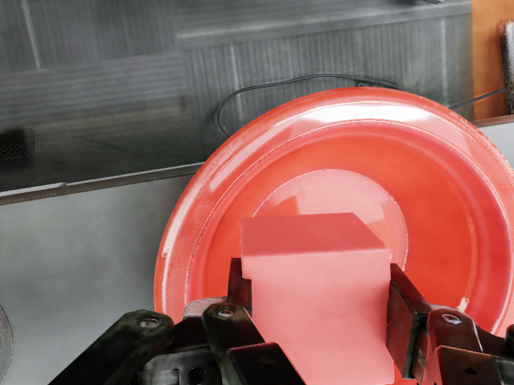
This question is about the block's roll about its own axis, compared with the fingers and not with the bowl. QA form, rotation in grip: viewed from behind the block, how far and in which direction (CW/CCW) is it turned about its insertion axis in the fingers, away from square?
5° CCW
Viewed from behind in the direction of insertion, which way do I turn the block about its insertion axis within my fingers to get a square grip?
Clockwise
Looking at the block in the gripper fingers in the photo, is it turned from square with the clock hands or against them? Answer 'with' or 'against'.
against
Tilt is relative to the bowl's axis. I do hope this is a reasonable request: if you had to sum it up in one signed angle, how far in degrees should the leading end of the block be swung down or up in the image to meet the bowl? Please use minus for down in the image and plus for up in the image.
+4°
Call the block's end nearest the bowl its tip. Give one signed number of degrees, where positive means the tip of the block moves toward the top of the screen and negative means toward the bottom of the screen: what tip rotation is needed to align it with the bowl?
4
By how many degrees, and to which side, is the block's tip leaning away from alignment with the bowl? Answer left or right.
6 degrees, right
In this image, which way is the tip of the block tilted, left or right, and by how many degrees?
Right, 6 degrees
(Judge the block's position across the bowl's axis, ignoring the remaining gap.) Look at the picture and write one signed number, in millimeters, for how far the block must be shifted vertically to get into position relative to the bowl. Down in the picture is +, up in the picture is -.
+15.7 mm
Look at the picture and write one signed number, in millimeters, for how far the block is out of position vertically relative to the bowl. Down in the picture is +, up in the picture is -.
-15.7 mm
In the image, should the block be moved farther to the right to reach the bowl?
Yes
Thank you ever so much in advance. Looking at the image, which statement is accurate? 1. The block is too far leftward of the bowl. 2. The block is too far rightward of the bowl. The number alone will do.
1
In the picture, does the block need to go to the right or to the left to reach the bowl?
It needs to go to the right.
